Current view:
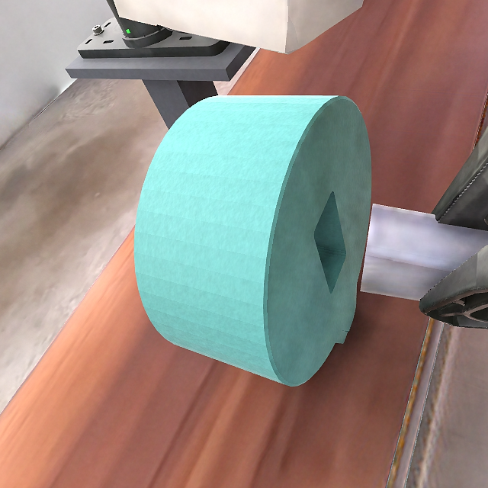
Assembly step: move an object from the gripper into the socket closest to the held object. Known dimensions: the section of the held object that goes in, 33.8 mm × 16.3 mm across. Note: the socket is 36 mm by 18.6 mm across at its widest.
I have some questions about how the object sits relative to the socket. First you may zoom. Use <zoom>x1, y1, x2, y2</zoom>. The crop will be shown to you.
<zoom>248, 150, 488, 390</zoom>
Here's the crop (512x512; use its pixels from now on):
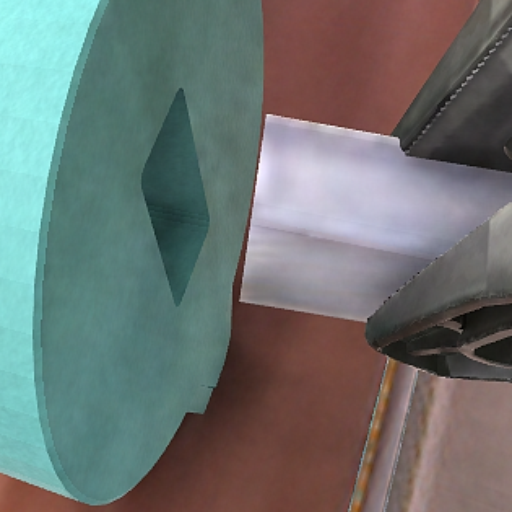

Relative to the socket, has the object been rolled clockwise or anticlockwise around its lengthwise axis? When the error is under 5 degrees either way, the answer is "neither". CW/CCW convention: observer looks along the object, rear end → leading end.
Anticlockwise
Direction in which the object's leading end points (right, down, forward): [-0.95, -0.14, 0.28]
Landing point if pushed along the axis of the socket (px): [174, 201]

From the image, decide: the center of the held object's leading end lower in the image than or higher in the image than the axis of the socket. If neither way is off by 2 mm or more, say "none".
none
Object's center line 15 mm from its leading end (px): [359, 230]
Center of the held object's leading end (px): [251, 215]

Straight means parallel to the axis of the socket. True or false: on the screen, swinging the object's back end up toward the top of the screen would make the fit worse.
True

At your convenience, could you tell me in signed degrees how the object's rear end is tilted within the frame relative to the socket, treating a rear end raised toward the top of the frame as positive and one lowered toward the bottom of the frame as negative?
+2°

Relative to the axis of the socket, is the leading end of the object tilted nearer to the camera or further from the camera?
Nearer
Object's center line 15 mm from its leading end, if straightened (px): [358, 234]
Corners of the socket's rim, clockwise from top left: [181, 80], [210, 223], [177, 312], [138, 178]

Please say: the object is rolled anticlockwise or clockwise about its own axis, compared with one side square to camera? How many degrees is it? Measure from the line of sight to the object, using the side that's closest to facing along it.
25 degrees clockwise
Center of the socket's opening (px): [179, 203]

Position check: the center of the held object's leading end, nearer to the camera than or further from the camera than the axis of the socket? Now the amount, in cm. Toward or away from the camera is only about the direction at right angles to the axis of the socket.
0.3 cm nearer

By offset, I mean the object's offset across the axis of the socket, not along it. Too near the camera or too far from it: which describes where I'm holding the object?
Too near the camera.
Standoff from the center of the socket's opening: 1.2 cm
